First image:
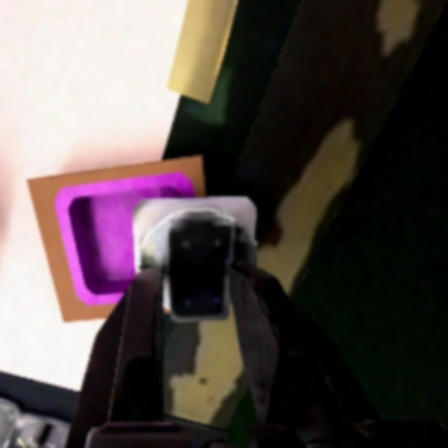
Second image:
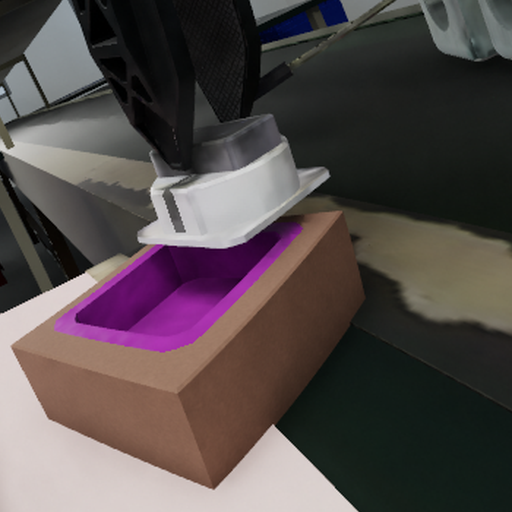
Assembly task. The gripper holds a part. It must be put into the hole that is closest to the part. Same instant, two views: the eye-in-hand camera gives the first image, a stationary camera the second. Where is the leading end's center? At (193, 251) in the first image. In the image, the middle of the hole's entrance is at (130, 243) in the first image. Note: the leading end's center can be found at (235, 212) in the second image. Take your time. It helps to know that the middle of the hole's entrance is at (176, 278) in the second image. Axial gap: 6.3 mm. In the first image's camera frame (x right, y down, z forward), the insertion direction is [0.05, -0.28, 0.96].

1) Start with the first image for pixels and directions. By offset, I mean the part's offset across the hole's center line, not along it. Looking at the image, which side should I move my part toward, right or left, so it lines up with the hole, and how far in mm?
Left, 28 mm
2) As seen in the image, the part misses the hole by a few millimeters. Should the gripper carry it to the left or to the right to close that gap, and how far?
To the left, 28 mm
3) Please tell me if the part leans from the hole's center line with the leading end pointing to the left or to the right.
Left
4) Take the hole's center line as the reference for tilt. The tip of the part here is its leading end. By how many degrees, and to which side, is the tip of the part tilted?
3° to the left
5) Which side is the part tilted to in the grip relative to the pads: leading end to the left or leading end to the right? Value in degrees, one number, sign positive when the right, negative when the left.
-1
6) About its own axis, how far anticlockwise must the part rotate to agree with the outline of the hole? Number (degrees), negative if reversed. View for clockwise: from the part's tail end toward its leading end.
+6
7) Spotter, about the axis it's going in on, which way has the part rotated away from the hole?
Clockwise
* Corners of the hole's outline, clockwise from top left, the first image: (64, 198), (181, 183), (192, 286), (87, 296)
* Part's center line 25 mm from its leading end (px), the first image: (200, 274)
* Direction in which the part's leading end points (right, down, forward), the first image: [-0.01, -0.30, 0.96]
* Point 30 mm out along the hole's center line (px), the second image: (137, 185)
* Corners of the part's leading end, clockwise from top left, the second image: (131, 246), (233, 183), (338, 175), (237, 254)
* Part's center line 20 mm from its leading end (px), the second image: (214, 151)
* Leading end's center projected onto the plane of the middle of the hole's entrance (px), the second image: (241, 230)
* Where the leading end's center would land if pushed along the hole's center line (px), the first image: (192, 247)
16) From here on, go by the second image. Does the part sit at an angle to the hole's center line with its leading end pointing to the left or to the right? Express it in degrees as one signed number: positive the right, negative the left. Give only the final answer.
-3
